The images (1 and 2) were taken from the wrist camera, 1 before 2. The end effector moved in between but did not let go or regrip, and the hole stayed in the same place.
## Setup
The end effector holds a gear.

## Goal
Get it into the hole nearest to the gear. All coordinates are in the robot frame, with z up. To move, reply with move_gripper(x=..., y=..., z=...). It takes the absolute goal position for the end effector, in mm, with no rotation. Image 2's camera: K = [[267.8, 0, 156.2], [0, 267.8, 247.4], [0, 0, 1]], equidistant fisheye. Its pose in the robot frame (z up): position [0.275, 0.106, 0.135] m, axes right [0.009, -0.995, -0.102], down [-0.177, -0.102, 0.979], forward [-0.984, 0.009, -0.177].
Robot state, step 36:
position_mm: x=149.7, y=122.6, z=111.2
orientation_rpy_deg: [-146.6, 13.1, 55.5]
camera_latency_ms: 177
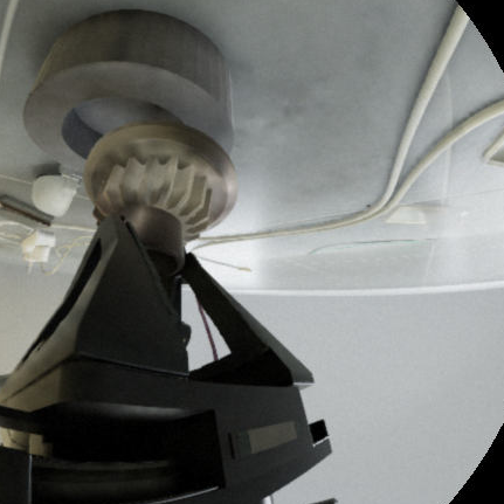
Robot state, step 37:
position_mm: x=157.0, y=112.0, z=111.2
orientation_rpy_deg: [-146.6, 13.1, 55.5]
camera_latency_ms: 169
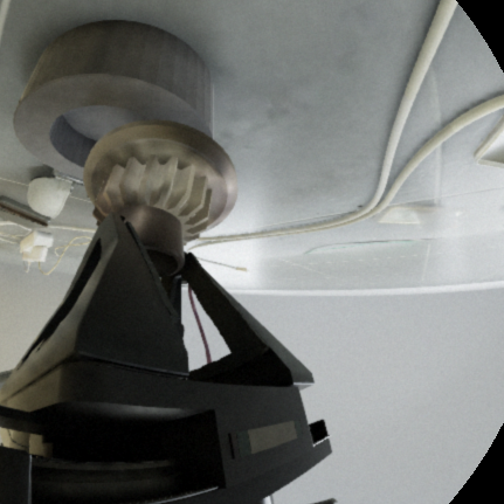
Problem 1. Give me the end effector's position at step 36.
x=149.7, y=122.6, z=111.2
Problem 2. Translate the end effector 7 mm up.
move_gripper(x=157.0, y=112.0, z=118.2)
